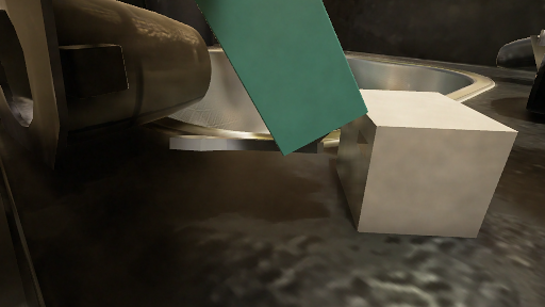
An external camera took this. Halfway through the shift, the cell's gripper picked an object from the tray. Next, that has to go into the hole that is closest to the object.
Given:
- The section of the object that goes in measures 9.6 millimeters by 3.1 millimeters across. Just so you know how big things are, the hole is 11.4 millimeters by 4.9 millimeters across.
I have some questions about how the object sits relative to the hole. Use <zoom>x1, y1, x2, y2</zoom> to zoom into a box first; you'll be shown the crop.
<zoom>190, 37, 460, 307</zoom>
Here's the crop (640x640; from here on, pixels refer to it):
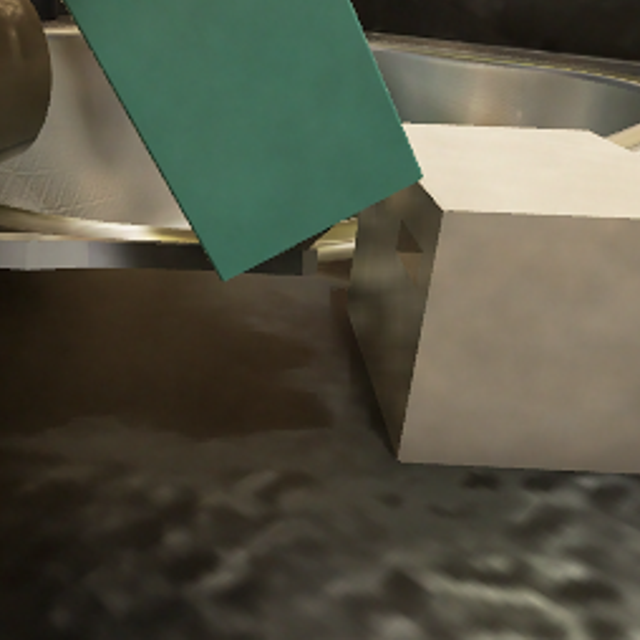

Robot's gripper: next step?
Roll the object 19 degrees clockwise, as seen from its rear end. Shift the object 2 mm toward the top of the picture and 6 mm further from the camera. Then slide it straight in.

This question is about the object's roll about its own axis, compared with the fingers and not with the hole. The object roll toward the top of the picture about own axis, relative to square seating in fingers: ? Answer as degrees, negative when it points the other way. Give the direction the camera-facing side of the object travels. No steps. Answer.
+13
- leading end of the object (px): [315, 260]
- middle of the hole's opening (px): [408, 251]
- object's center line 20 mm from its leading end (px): [153, 254]
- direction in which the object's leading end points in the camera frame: [1.00, 0.04, -0.02]
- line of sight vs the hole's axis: 75 degrees
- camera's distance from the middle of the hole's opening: 9.6 cm
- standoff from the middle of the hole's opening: 13 mm
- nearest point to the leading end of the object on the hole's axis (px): [310, 246]
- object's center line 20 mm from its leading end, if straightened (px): [153, 253]
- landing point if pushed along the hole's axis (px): [420, 265]
